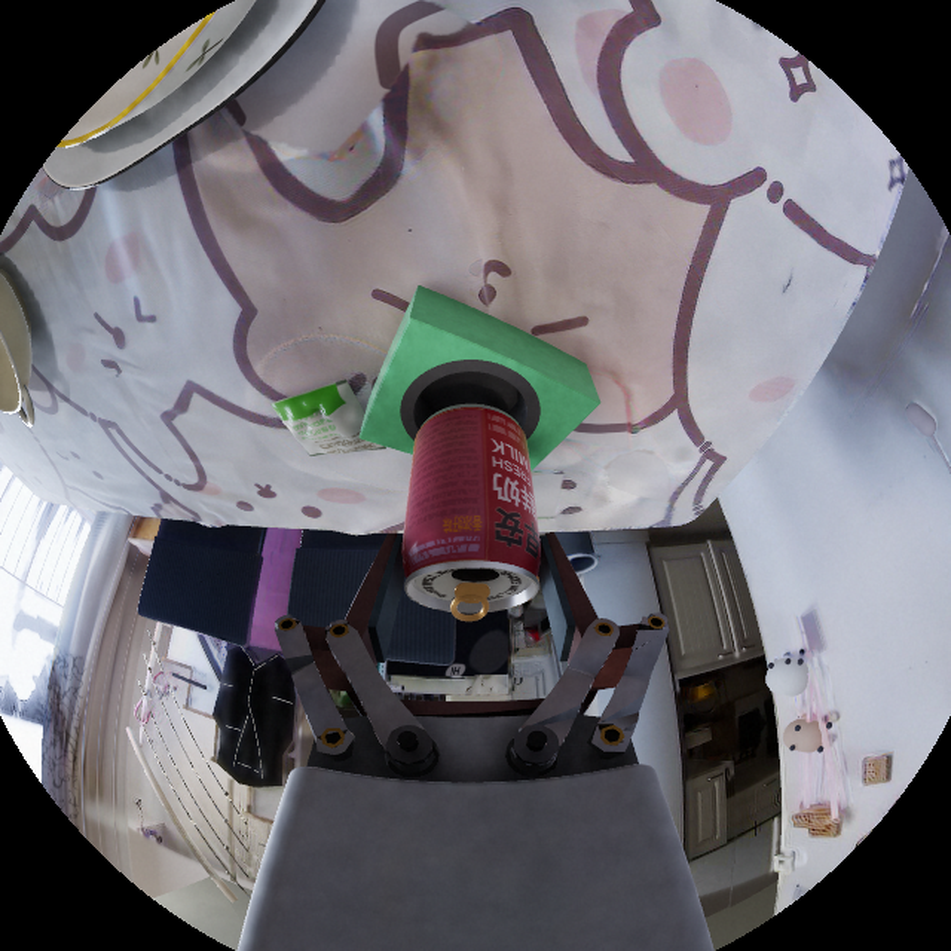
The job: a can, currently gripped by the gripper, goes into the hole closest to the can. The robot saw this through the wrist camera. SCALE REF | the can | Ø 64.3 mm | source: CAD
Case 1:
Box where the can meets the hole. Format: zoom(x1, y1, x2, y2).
zoom(250, 270, 680, 700)
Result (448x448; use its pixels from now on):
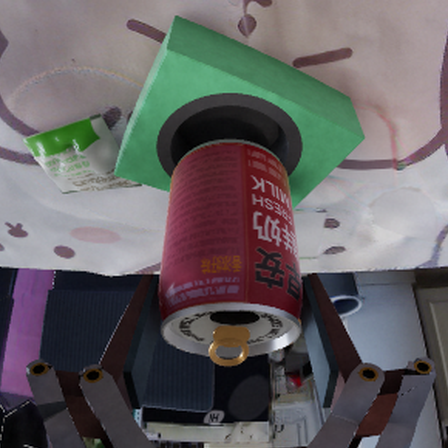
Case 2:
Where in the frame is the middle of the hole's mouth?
(229, 152)
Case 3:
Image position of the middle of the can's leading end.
(229, 181)
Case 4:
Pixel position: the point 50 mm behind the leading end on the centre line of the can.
(230, 259)
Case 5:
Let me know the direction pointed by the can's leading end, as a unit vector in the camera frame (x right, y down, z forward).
[-0.01, -0.78, 0.62]
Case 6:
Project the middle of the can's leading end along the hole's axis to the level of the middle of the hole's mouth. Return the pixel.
(229, 165)
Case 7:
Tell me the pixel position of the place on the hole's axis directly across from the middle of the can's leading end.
(229, 169)
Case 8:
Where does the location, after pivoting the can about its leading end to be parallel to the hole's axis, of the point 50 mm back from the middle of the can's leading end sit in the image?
(230, 261)
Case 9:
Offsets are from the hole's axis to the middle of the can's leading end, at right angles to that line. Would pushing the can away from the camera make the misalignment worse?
Yes
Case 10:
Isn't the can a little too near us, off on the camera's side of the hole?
No
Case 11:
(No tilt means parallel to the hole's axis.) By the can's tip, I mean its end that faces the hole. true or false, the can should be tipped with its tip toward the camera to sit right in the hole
true
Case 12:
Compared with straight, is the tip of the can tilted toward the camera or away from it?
The tip is tilted 2° away from the camera.
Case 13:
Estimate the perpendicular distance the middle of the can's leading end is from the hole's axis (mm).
10.1 mm
